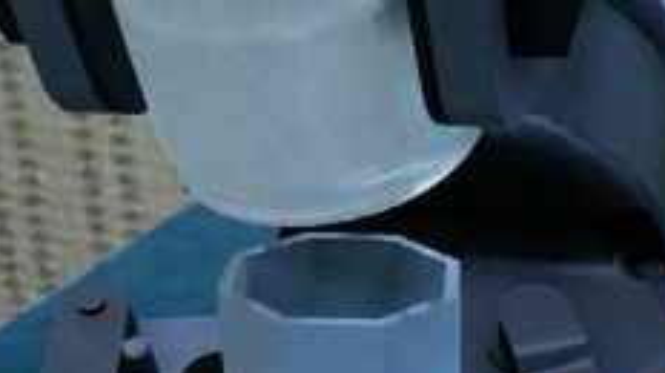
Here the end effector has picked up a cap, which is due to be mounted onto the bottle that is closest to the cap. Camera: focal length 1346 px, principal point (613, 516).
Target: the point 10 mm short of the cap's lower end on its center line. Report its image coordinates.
(305, 38)

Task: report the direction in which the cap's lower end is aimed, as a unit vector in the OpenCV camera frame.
[0.09, 0.65, 0.75]

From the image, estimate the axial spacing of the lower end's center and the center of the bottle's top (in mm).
15 mm

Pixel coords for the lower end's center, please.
(333, 133)

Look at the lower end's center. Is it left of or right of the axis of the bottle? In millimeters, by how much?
0 mm

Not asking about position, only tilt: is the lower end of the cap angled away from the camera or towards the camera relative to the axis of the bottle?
away

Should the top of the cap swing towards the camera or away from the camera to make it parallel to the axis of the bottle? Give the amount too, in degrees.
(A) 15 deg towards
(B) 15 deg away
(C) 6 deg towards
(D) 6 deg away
B

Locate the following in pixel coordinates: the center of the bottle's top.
(342, 275)

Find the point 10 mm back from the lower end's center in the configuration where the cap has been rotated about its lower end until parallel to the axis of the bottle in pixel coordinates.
(327, 26)

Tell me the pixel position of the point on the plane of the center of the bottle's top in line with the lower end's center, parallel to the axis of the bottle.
(340, 275)

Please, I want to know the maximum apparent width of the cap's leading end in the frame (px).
311 px

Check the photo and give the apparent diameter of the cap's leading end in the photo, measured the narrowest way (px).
168 px

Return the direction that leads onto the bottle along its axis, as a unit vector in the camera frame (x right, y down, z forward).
[-0.06, 0.84, 0.54]
